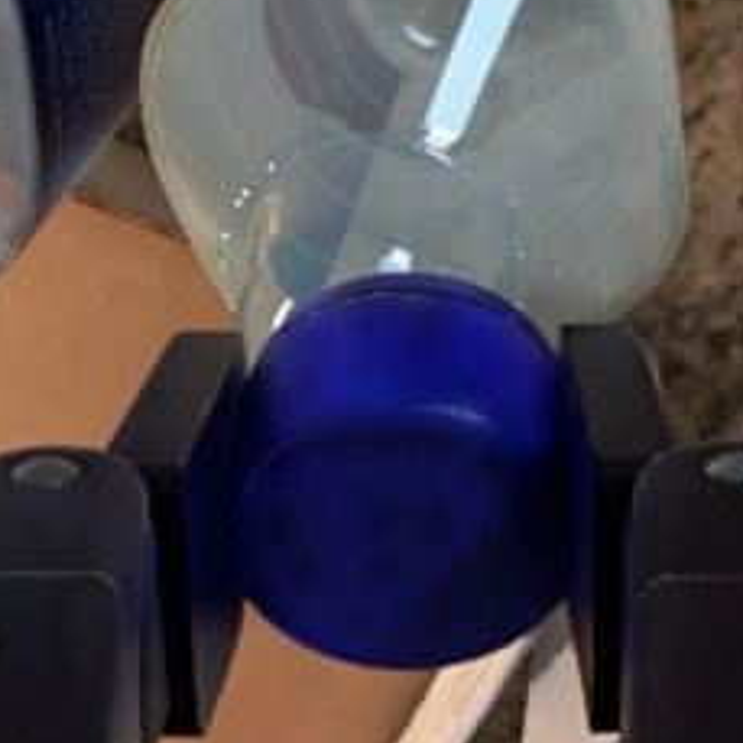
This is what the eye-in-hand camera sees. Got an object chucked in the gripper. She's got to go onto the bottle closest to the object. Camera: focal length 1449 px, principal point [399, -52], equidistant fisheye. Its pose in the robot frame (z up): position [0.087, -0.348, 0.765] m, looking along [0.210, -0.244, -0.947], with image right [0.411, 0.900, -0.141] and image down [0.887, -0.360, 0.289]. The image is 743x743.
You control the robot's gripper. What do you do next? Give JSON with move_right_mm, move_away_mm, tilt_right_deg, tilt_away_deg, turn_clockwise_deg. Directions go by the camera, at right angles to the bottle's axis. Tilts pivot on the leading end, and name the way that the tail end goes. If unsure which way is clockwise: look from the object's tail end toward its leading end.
{"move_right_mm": -6.7, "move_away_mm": 2.4, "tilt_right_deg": -7, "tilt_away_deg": 1, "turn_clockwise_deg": 0}
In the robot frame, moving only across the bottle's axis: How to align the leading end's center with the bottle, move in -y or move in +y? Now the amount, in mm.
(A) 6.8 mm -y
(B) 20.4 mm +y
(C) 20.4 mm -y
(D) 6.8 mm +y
A
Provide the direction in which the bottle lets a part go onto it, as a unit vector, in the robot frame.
[0.00, 0.00, -1.00]
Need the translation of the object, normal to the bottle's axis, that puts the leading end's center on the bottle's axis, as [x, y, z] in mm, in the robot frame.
[-2.2, -6.8, 0.0]
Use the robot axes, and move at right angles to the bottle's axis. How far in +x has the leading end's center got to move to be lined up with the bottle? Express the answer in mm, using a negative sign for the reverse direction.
-2.2
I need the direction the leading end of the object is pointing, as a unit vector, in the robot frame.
[-0.06, -0.11, -0.99]
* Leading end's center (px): [407, 400]
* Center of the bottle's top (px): [340, 371]
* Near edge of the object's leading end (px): [446, 269]
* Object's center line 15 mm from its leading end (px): [405, 504]
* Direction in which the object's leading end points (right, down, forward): [0.02, -0.30, 0.95]
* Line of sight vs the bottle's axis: 35 deg
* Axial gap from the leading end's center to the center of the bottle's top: 5.1 mm
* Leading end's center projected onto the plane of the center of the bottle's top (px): [414, 370]
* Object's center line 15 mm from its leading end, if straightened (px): [382, 502]
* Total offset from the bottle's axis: 7.2 mm
